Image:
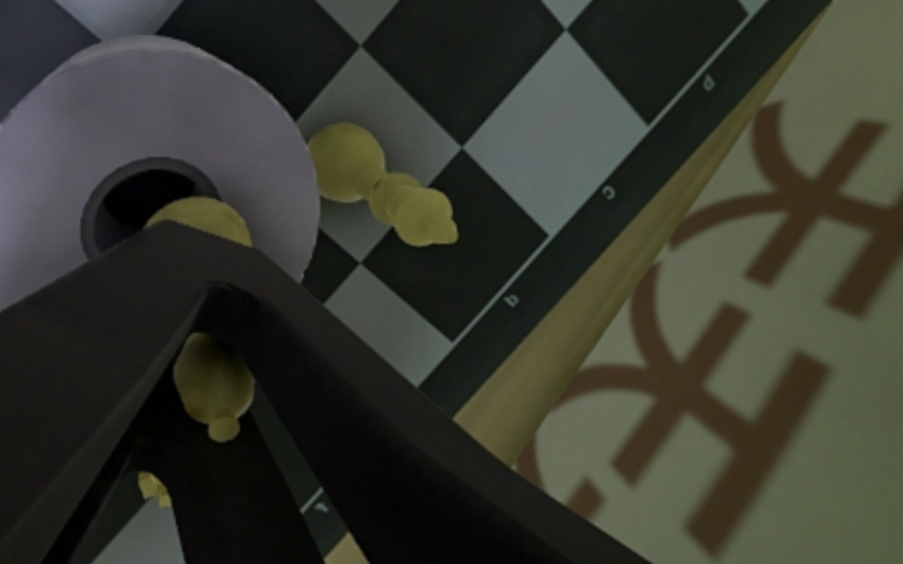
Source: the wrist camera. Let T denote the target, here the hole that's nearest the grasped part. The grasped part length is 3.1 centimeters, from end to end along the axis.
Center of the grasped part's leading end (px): [193, 246]
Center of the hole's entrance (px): [153, 224]
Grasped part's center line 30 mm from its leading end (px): [210, 415]
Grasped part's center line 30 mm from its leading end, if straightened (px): [232, 387]
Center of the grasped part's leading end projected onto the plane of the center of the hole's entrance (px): [192, 242]
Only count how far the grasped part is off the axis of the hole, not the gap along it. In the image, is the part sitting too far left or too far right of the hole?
Right
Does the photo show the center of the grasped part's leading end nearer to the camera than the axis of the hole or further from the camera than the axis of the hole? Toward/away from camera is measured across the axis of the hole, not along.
Further
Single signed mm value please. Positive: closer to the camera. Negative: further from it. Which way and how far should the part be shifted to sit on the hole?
4.1
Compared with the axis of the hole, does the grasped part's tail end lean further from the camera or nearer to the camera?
Further
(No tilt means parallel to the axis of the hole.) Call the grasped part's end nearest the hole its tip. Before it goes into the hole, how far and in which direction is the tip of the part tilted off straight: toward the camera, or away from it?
4.8° toward the camera
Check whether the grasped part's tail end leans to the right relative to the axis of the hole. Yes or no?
No
